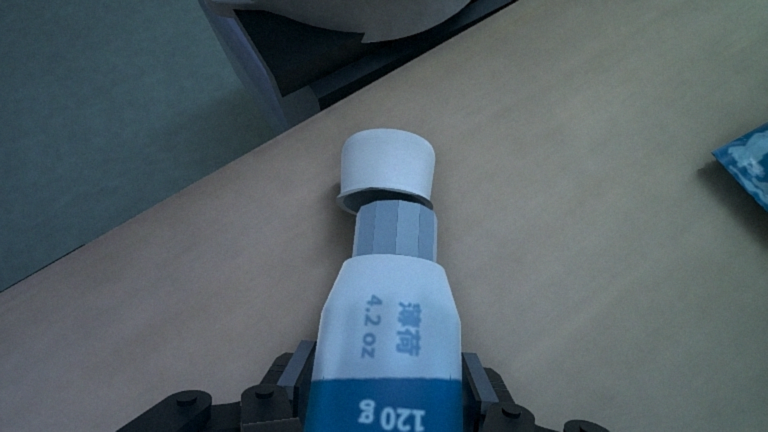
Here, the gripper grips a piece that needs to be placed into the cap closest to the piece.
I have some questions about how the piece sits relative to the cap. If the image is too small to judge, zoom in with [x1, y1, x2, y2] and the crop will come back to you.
[240, 52, 620, 432]
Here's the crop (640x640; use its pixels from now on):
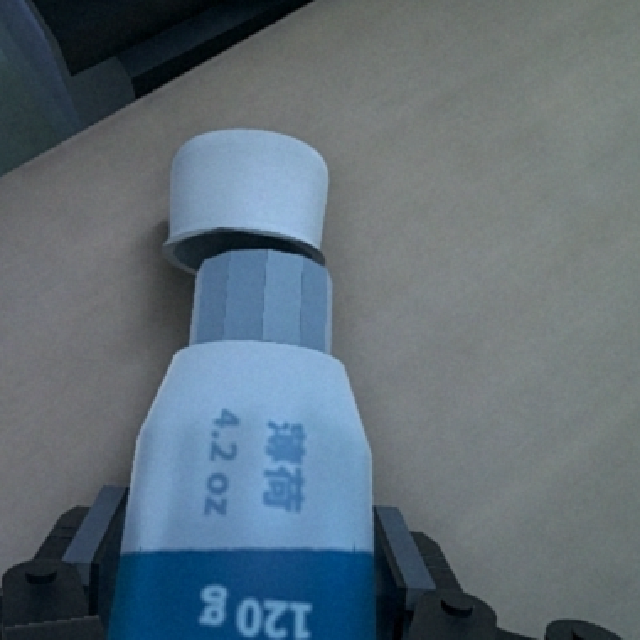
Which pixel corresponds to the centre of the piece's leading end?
(264,278)
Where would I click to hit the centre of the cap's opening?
(243,258)
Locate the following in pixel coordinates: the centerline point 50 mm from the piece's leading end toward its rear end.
(250,492)
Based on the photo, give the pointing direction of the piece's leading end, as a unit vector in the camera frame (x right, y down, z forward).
[0.07, -0.91, 0.42]
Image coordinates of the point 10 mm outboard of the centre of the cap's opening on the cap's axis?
(240,297)
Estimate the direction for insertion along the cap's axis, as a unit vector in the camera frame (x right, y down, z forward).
[0.08, -0.95, 0.31]
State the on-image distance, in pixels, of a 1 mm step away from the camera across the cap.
1.4
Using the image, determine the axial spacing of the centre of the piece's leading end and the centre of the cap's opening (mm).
4.8 mm
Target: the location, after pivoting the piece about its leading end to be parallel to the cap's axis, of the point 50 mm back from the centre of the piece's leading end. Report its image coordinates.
(249,494)
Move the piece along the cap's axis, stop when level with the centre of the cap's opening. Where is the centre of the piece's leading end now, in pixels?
(265,259)
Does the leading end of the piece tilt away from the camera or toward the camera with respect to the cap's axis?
Away
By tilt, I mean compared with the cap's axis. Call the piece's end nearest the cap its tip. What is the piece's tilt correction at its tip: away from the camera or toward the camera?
The tip needs 6° toward the camera.
